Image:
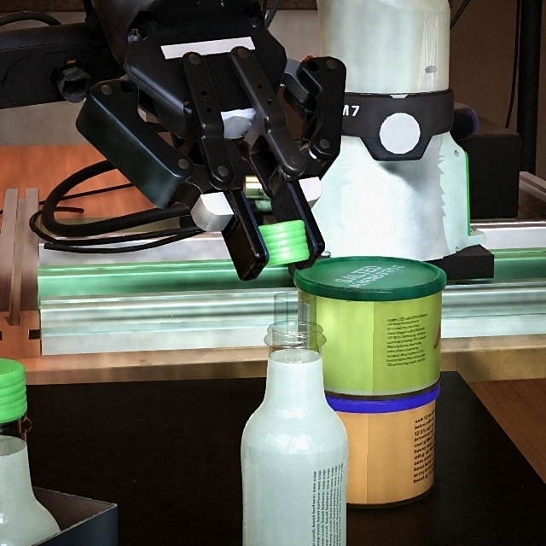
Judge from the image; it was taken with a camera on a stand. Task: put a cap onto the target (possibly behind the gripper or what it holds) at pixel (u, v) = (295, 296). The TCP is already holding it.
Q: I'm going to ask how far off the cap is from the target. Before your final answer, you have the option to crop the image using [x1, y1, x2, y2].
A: [230, 200, 350, 320]
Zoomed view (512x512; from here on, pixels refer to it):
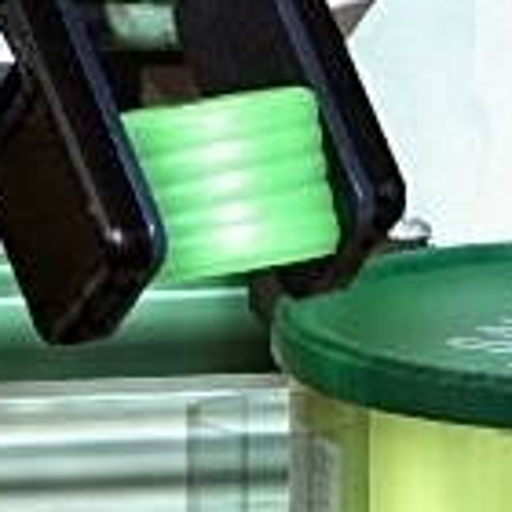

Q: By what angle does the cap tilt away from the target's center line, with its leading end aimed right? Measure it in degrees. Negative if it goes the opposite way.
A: +9

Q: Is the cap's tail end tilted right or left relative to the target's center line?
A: Left

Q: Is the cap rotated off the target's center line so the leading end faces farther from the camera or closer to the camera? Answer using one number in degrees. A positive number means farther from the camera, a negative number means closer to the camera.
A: -11

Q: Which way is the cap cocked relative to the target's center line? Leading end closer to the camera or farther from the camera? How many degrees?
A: 11° closer

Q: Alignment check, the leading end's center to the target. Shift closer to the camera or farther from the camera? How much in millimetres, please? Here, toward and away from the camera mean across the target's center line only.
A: 7.9 mm closer

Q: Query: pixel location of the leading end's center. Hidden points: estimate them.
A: [221, 269]

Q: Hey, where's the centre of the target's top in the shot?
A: [277, 413]

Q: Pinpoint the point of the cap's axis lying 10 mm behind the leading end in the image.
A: [206, 175]

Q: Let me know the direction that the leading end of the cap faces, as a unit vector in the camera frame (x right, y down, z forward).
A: [0.16, 0.99, 0.05]

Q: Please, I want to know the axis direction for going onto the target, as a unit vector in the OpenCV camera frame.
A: [0.00, 0.97, 0.23]

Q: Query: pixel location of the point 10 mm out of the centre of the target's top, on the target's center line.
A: [277, 320]

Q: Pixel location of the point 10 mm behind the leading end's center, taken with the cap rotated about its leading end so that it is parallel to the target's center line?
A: [221, 176]

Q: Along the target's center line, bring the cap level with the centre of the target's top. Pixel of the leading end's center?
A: [221, 395]
